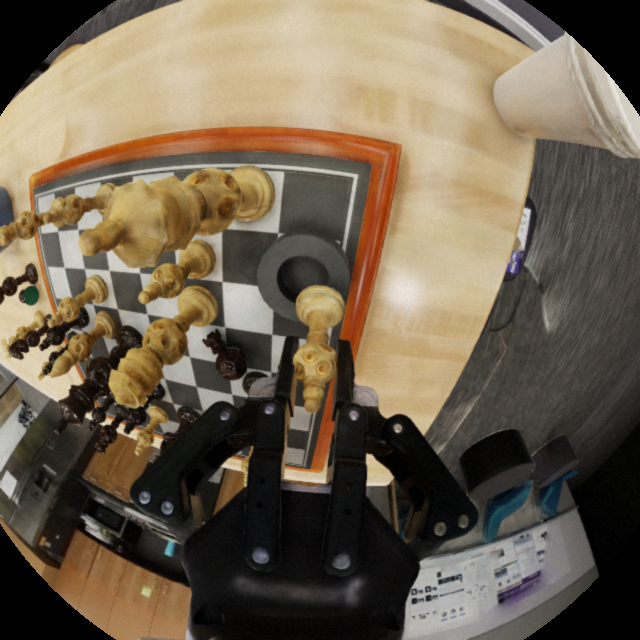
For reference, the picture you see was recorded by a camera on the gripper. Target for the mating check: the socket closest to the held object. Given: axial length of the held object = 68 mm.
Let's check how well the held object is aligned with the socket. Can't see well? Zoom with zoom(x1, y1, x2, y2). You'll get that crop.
zoom(210, 190, 470, 450)
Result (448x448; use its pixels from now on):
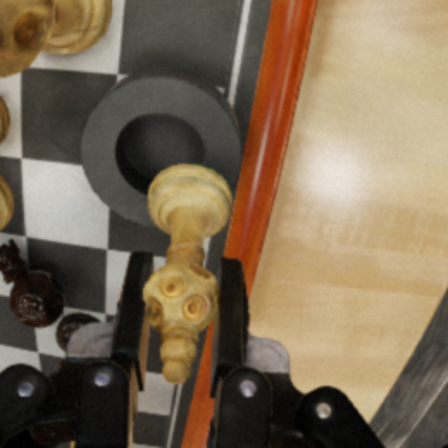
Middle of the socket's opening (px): (159, 157)
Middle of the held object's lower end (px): (190, 195)
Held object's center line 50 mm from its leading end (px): (180, 320)
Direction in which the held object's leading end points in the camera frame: [0.05, -0.72, 0.70]
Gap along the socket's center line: 9.7 mm
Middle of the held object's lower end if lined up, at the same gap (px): (156, 167)
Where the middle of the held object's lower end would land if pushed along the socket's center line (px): (191, 183)
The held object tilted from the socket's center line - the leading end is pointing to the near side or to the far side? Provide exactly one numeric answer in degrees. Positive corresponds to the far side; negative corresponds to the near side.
-15
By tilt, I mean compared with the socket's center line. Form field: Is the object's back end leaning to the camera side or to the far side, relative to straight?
The back end leans 15° to the far side.
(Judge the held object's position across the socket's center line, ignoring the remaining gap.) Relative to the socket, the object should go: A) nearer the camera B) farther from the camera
A
